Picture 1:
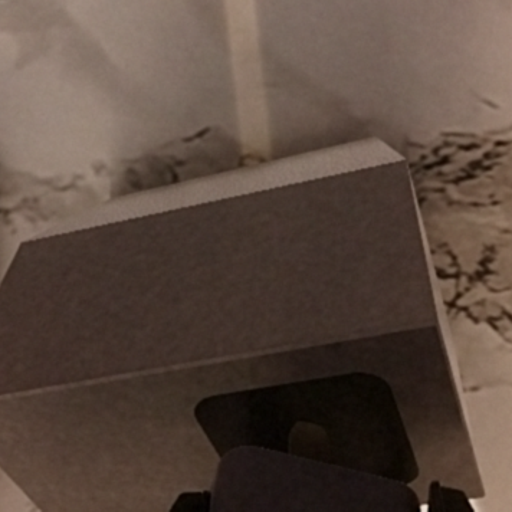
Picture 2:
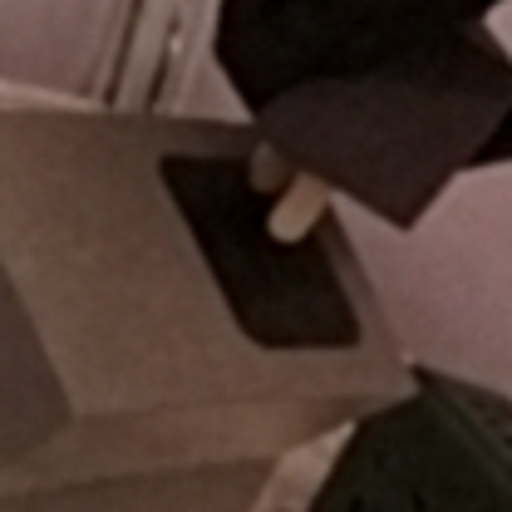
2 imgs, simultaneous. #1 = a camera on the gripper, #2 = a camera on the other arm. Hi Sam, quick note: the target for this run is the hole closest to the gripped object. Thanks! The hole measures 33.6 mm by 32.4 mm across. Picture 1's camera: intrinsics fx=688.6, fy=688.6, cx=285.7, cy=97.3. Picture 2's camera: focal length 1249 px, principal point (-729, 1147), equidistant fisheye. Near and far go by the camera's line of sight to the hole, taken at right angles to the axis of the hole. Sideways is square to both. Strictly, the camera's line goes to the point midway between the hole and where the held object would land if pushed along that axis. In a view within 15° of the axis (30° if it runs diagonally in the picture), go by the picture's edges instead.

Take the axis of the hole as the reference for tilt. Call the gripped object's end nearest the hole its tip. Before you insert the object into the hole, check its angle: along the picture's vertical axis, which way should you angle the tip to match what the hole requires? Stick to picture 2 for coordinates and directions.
Up
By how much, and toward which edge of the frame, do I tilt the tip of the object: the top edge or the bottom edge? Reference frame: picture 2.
14° toward the top edge
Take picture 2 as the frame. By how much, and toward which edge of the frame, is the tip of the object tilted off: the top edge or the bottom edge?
14° toward the bottom edge
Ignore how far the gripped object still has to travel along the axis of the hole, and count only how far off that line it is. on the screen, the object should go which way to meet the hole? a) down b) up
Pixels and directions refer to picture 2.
a
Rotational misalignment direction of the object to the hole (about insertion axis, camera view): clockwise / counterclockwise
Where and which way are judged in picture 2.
clockwise
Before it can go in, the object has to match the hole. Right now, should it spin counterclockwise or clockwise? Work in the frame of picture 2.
counterclockwise
